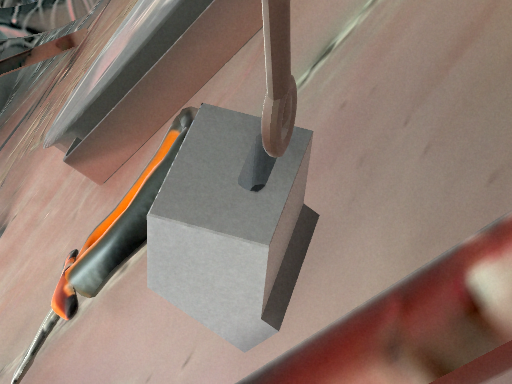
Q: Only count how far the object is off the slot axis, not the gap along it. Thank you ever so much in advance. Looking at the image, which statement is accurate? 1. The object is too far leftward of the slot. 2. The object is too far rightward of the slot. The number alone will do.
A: 2
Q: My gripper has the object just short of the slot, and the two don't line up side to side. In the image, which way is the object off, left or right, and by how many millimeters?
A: Right, 6.6 mm
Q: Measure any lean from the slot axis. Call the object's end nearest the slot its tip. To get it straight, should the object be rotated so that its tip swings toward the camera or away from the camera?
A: Away from the camera
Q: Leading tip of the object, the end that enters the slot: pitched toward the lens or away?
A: Toward the lens
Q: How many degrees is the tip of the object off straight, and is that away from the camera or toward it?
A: 3°, toward the camera
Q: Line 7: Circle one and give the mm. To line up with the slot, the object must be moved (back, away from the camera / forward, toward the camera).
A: Back, away from the camera, 3.1 mm
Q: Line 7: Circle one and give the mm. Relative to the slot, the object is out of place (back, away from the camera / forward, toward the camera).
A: Forward, toward the camera, 3.1 mm
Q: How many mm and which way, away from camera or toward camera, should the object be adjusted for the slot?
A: 3.1 mm away from the camera.
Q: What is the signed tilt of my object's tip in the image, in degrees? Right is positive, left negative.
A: 6°
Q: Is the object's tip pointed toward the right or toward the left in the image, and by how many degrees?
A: Toward the right, 6°
